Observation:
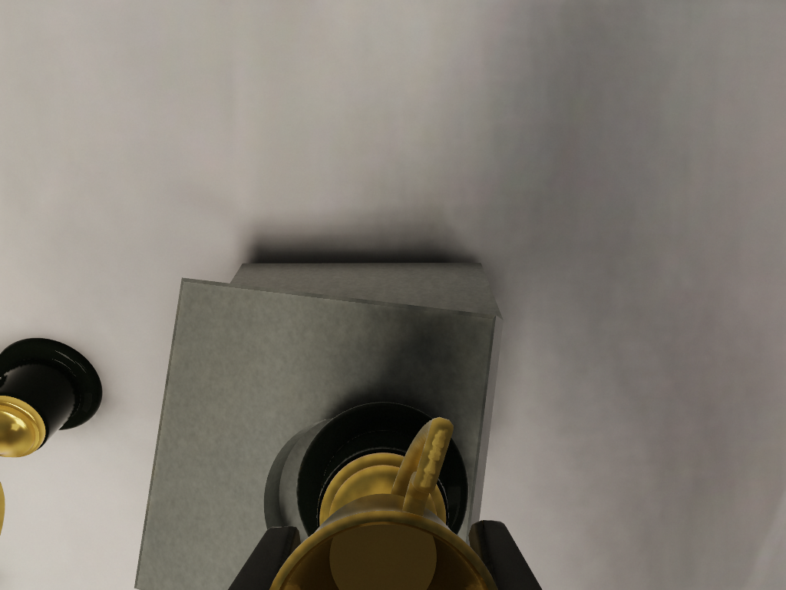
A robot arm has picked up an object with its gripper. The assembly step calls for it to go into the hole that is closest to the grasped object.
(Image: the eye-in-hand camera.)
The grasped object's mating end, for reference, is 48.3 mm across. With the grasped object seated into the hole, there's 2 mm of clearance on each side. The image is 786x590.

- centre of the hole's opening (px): (344, 507)
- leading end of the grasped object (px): (382, 489)
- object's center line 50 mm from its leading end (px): (383, 539)
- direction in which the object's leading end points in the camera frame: [-0.02, 0.12, 0.99]
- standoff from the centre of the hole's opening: 7.0 mm
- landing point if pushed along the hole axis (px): (389, 483)
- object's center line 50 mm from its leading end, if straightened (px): (317, 542)
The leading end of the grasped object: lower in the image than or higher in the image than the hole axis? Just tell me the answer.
higher
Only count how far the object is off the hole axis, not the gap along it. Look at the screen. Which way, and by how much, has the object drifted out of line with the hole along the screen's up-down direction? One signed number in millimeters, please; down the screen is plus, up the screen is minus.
-7.4 mm
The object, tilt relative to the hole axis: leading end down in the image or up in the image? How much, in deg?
down, 1°
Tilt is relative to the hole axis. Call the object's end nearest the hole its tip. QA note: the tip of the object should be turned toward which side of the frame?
Right
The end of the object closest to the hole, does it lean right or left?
It leans left.
